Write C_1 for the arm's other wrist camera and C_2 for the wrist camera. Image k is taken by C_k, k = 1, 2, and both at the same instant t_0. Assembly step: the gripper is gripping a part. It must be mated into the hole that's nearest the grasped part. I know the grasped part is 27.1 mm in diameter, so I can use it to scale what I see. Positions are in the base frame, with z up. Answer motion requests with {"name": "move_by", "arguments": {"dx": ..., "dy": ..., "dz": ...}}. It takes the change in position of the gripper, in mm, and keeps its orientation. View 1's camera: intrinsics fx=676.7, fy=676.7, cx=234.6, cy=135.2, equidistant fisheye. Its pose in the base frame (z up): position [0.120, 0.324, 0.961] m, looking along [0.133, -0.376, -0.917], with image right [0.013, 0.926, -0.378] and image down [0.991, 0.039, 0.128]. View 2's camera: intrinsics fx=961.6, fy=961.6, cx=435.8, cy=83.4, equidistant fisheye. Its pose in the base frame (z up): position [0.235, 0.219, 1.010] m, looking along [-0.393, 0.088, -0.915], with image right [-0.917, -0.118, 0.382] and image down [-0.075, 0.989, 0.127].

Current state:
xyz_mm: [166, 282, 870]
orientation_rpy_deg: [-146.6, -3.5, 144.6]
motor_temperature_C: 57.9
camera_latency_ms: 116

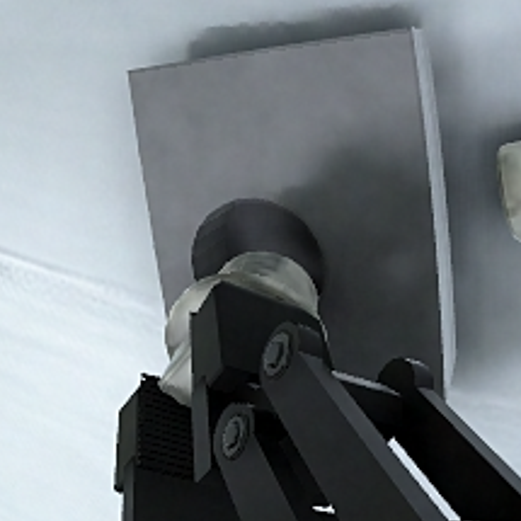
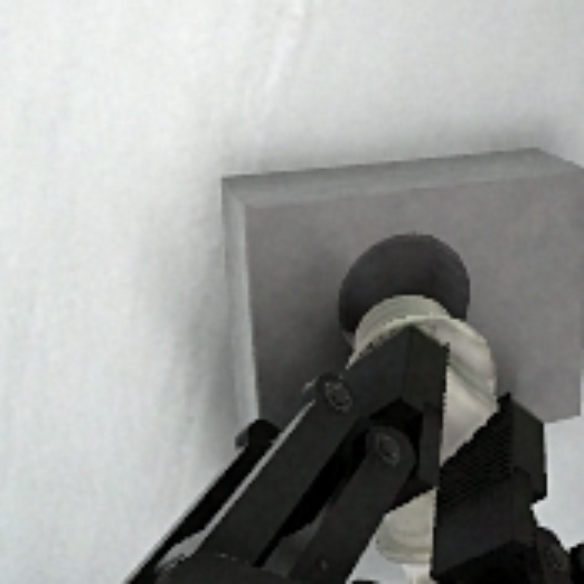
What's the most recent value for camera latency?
116 ms
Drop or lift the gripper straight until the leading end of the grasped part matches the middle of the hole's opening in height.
{"name": "move_by", "arguments": {"dx": 0, "dy": 0, "dz": -7}}
